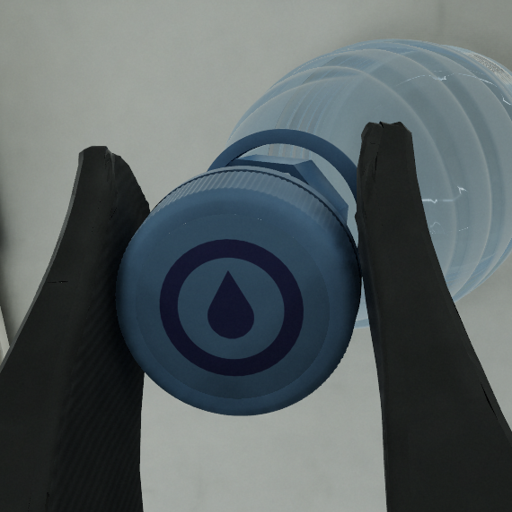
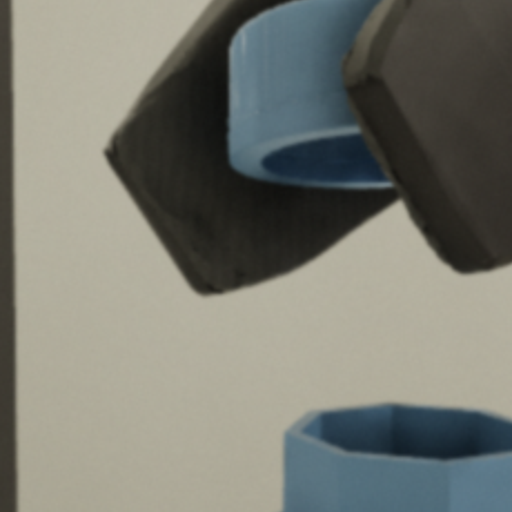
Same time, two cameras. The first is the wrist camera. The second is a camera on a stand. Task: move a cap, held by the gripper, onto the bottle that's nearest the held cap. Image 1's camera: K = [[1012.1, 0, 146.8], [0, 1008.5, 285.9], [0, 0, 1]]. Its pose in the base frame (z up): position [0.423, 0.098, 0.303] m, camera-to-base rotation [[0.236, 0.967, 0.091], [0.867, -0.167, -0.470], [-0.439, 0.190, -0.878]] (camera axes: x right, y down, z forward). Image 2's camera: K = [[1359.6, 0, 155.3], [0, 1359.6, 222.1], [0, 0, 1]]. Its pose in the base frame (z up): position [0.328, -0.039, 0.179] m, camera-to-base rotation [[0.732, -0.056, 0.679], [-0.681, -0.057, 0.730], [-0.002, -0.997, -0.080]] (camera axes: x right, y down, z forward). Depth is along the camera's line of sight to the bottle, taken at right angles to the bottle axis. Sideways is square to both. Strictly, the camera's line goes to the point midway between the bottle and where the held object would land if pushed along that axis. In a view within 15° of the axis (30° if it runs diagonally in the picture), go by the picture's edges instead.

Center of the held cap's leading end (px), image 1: (245, 277)
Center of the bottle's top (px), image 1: (257, 233)
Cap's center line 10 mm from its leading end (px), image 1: (234, 300)
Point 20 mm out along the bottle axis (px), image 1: (210, 253)
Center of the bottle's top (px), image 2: (416, 430)
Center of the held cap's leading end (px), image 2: (385, 159)
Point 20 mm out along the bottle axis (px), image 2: (419, 223)
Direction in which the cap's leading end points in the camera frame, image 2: [0.01, 0.99, -0.16]
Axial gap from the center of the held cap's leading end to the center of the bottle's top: 26 mm
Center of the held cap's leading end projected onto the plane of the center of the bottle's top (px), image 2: (382, 413)
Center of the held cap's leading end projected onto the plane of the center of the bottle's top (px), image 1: (302, 248)
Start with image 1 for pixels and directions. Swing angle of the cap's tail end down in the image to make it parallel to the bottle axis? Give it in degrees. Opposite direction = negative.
-11
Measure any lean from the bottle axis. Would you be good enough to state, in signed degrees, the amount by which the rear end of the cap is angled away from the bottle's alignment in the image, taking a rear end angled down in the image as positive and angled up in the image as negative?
+11°
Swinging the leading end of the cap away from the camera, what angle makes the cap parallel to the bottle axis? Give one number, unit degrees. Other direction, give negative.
-9
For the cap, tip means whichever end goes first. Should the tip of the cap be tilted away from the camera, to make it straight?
No
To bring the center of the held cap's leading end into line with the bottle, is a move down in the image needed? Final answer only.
No
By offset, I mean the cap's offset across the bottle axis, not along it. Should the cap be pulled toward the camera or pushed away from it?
pushed
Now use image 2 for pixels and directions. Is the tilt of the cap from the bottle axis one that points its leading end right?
Yes
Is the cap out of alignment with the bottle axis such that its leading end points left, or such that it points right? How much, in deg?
3° right
